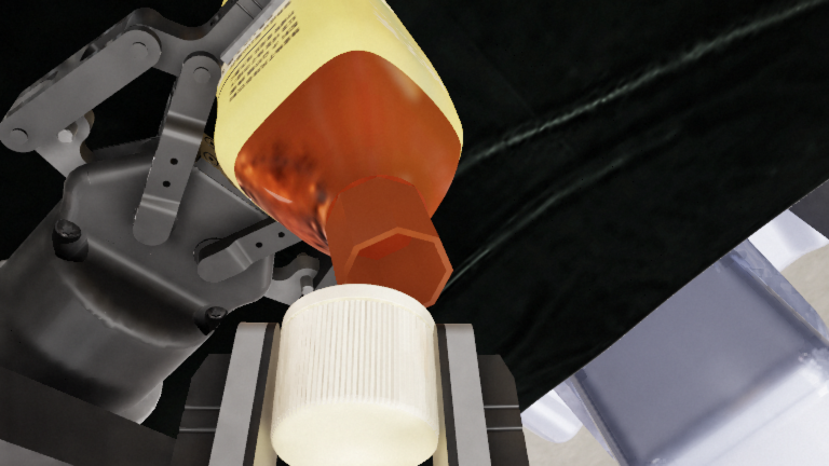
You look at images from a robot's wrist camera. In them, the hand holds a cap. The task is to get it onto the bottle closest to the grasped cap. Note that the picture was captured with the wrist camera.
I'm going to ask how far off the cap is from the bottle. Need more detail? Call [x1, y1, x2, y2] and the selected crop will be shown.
[150, 66, 550, 466]
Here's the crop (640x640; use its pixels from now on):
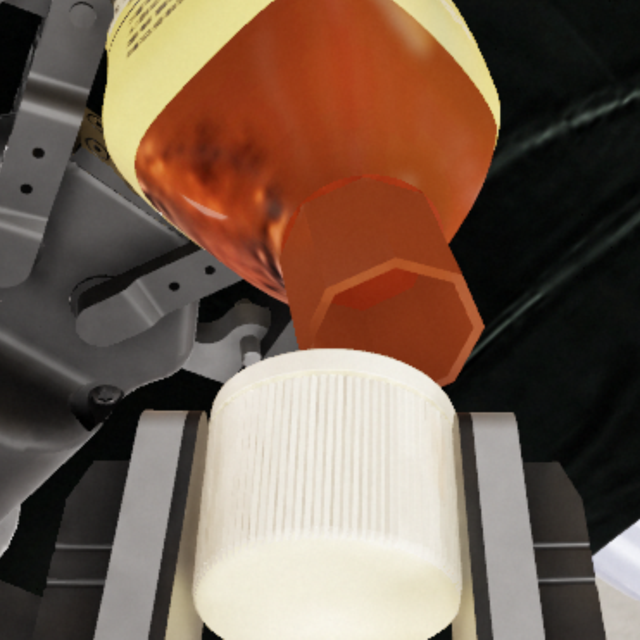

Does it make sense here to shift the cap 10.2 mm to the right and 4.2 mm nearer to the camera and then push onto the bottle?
Not yet. Swing the cap's back end 14 degrees to the right and 9 degrees nearer to the camera, pivoting on its leading end. Then make that move, and slide it straight on.

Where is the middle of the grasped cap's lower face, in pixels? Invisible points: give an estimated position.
(336, 421)

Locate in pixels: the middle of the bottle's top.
(394, 337)

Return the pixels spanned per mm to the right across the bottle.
7.7

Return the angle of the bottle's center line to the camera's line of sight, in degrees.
39

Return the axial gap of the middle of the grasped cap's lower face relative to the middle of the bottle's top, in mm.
7.2

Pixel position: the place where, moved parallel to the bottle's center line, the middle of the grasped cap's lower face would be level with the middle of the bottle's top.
(326, 384)

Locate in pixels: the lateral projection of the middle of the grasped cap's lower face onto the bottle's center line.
(406, 372)
